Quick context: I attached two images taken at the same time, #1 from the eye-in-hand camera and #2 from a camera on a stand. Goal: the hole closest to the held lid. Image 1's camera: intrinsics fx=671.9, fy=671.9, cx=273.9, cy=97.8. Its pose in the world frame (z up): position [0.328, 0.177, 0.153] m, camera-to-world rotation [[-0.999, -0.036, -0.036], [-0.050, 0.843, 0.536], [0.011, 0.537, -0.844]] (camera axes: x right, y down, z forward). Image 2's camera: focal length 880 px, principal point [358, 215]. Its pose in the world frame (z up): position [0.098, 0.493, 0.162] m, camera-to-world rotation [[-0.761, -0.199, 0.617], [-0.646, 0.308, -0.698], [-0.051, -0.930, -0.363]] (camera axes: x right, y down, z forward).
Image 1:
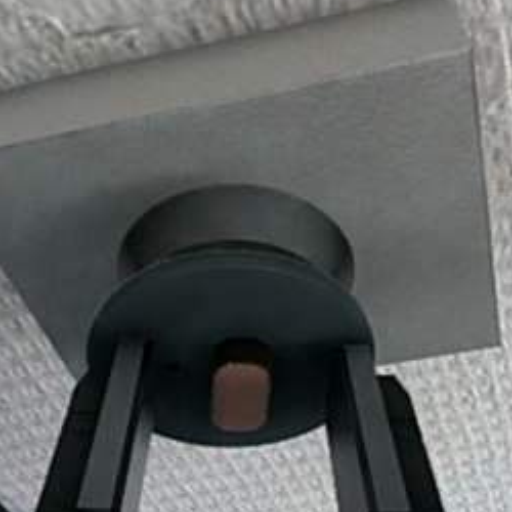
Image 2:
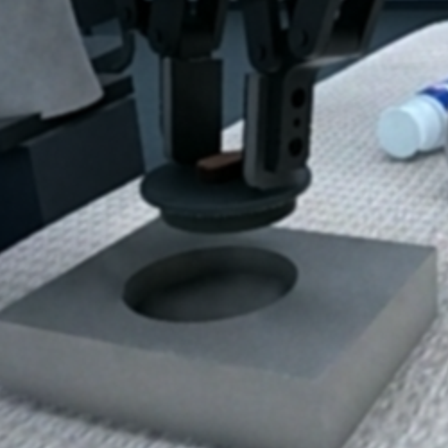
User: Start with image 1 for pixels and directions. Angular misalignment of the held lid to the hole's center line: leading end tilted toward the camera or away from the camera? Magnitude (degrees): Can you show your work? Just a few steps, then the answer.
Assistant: If it were straight, the held lid would be seen about 51° from end-on
It's seen about 50° from end-on
Its back end leans 51 - 50 = 1° toward the camera, so its leading end points away from the camera
=> away, 1 degree
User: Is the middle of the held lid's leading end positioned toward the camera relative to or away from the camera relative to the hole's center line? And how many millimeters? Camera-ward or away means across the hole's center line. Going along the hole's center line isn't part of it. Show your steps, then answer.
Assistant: Image 1: leading end at [233, 318], hole at [236, 275]
Image 2: leading end at [229, 208], hole at [211, 280]
Let g be the gap along the axis, d the offset away from image 1's camera, and s the offset to the right in image 1
s ≈ -0.3 mm
In image 1 it looks 9.4 mm out along the axis: 0.73 g + 0.68 d = 9.4
In image 2 it looks 24.9 mm out along the axis: 0.91 g - 0.25 d - 0.33 s = 24.9
Solving: g = 24.0 mm, d = -11.9 mm
=> toward, 11.9 mm
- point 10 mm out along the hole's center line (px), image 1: [235, 305]
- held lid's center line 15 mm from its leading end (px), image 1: [231, 376]
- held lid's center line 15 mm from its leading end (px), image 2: [225, 168]
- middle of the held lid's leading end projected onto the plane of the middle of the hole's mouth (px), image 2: [235, 268]
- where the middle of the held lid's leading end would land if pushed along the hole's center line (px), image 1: [236, 242]
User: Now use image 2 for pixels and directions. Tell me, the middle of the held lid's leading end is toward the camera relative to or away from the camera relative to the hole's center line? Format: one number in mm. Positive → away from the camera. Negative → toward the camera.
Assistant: 7.7
